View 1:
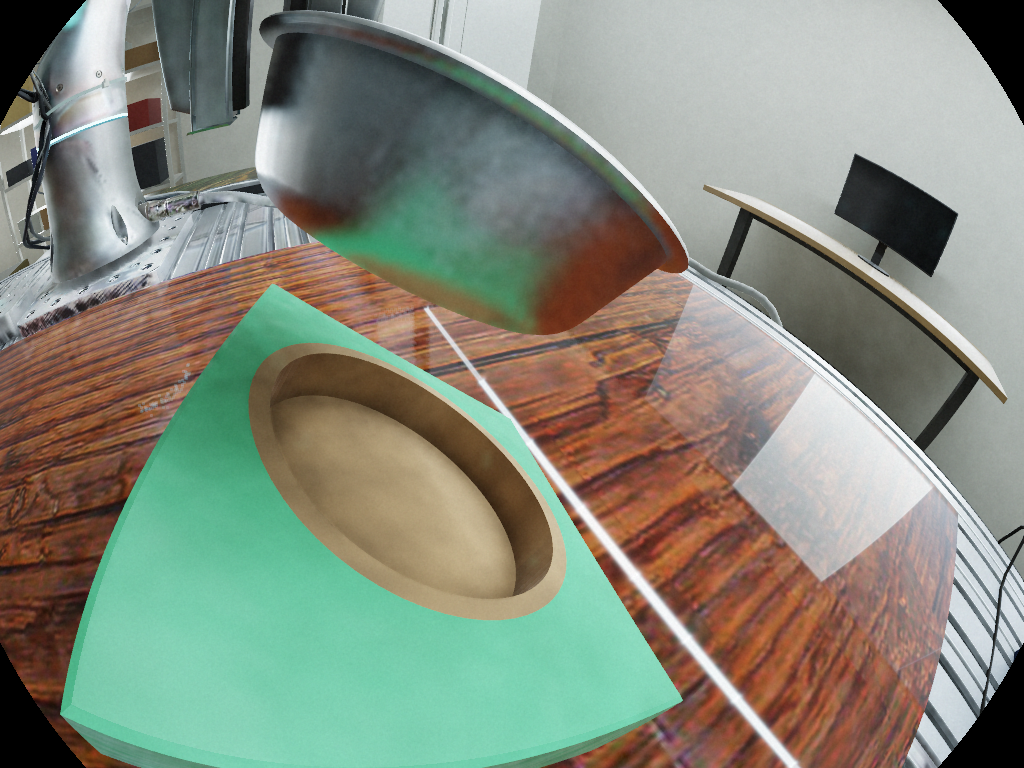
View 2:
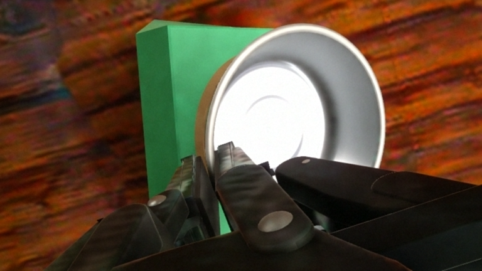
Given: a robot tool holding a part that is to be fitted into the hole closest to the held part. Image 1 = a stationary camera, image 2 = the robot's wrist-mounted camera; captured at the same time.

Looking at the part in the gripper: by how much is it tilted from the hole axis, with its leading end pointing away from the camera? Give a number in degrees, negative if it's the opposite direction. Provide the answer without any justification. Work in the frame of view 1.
7.5

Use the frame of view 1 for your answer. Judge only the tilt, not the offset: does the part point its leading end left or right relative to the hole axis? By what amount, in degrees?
right, 6.1°

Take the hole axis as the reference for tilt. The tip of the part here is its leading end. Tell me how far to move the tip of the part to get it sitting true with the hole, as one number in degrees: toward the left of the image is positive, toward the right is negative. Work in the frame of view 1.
6.1°

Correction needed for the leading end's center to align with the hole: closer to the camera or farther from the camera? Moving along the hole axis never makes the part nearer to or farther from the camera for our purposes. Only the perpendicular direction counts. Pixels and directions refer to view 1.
farther

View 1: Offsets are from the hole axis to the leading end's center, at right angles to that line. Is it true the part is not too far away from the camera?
Yes

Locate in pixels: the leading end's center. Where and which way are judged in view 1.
x=411, y=248

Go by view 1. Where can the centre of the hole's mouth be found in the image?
x=426, y=456

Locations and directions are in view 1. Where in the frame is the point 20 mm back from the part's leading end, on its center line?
x=473, y=146

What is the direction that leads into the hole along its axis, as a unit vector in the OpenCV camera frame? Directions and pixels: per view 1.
[-0.62, 0.76, 0.20]

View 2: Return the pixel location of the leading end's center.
x=270, y=130

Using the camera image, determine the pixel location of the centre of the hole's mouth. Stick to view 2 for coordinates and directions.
x=264, y=134

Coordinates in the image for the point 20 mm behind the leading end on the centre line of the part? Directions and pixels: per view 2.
x=302, y=136

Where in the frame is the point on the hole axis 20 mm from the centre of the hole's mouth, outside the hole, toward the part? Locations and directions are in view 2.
x=295, y=135

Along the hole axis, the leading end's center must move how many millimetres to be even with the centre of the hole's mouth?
32.1 mm

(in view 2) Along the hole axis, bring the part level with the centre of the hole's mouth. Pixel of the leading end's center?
x=218, y=130

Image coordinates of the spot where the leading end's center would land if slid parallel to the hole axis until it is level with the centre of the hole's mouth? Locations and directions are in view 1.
x=317, y=393

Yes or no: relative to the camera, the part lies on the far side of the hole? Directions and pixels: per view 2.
No

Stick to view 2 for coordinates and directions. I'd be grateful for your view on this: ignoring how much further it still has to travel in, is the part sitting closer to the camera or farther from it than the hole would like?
closer

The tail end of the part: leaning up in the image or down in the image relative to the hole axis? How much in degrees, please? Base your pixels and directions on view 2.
down, 5.6°

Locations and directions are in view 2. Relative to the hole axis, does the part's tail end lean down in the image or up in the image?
down
